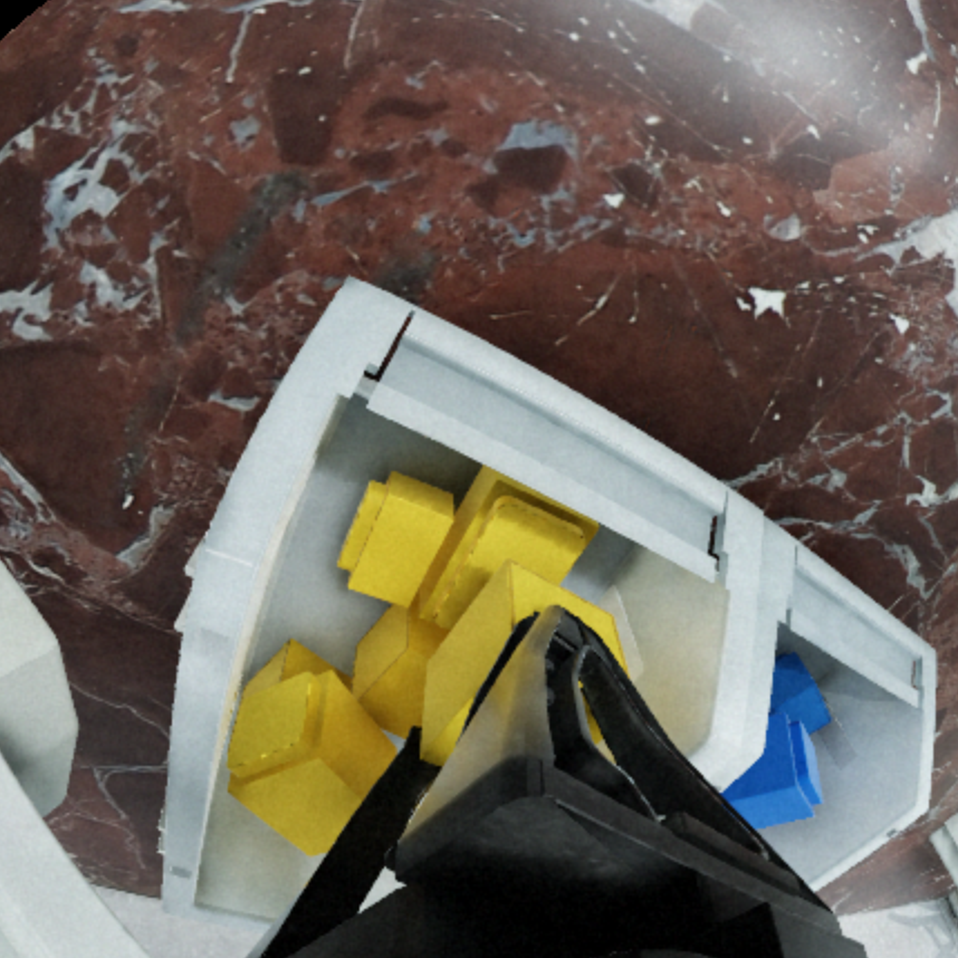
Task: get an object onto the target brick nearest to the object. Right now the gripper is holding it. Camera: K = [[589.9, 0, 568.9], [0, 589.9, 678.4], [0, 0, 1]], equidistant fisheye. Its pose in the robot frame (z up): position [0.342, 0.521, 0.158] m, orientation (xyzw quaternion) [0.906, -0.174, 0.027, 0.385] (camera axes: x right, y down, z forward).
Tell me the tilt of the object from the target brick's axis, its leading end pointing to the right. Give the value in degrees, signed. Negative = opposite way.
4
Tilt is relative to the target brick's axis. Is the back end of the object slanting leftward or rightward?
It slants leftward.
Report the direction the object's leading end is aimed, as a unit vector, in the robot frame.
[0.07, -0.02, -1.00]
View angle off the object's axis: 40°
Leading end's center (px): [517, 639]
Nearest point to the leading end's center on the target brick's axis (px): [515, 621]
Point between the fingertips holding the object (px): [505, 688]
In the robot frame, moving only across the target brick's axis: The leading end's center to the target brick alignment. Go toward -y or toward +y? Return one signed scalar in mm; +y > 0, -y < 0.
5.5
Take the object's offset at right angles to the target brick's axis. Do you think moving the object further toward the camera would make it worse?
No
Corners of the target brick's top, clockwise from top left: [502, 499], [591, 540], [513, 652], [429, 624]
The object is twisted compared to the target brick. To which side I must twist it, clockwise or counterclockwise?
Counterclockwise
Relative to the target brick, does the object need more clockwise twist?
No.
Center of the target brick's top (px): [507, 582]
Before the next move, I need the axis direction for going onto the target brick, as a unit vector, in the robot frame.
[0.00, 0.00, -1.00]
